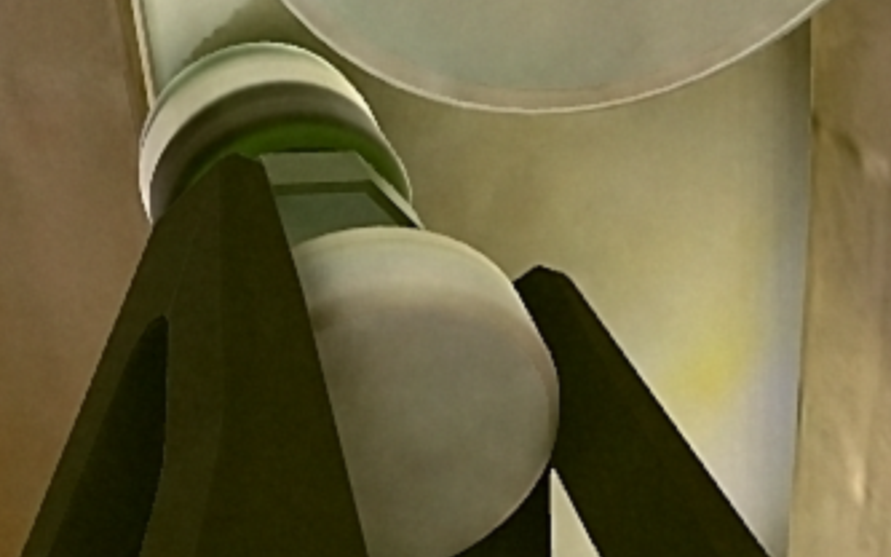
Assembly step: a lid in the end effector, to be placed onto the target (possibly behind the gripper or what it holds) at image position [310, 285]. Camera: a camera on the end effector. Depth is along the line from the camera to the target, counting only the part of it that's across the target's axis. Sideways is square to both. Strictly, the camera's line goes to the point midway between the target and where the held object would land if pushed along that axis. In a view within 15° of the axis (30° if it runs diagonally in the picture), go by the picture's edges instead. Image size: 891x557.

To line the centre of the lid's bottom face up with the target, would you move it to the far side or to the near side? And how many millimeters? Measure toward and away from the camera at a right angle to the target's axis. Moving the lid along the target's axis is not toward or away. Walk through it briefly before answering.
Leading end at [353, 375], target at [310, 285]
Gap along the axis ≈ 23.5 mm
Pushed straight on, it lands at [290, 229]
Its miss has a component of 59.7 px to the near side
Scale that way ≈ 7.7 px/mm
Offset = 59.7 / 7.7 = 7.8 mm
Answer: far side, 7.8 mm
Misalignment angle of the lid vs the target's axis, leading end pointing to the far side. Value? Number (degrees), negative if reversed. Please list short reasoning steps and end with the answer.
If it were straight, the lid would be seen about 42° from end-on
It's seen about 44° from end-on
Its tail end leans 44 - 42 = 2° to the far side, so its leading end points to the near side
Answer: -2
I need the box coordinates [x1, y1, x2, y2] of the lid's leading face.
[173, 224, 528, 512]
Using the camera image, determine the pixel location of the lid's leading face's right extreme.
[523, 307]
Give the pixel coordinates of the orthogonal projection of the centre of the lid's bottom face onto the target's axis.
[375, 437]
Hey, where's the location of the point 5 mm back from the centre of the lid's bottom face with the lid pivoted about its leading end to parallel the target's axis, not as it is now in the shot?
[369, 413]
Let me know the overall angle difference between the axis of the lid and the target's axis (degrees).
3 degrees
